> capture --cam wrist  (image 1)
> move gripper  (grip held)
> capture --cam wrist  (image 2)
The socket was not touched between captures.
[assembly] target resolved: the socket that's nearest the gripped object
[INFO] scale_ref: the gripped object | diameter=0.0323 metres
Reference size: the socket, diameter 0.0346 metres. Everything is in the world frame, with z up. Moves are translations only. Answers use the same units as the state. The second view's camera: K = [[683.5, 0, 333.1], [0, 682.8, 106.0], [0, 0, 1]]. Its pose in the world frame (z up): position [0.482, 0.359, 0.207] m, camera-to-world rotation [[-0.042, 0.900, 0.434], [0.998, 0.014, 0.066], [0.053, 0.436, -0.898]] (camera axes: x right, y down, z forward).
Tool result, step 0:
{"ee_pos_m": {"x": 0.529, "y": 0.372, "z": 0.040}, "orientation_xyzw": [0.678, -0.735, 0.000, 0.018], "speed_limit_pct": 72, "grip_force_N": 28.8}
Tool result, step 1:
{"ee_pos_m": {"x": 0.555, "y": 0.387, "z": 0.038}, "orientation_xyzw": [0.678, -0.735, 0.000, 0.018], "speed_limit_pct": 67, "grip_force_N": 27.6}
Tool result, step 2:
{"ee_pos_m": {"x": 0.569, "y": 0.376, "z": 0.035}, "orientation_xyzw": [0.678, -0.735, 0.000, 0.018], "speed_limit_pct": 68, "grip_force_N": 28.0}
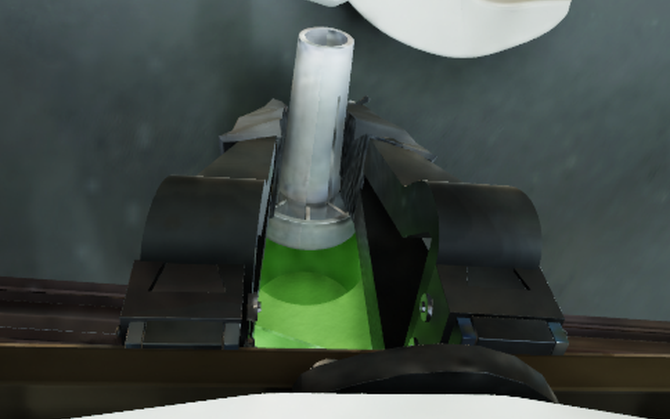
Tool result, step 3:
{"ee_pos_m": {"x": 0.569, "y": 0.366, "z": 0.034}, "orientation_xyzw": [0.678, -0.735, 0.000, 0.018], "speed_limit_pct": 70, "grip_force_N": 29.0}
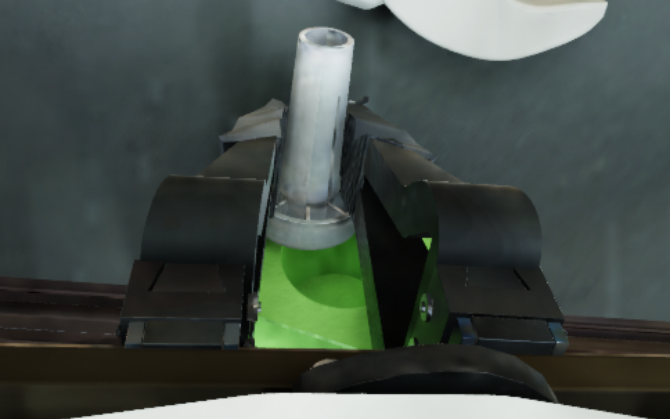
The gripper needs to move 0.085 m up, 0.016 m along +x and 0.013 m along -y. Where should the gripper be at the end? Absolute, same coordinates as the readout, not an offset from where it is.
{"x": 0.585, "y": 0.353, "z": 0.119}
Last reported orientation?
[0.678, -0.735, 0.000, 0.018]
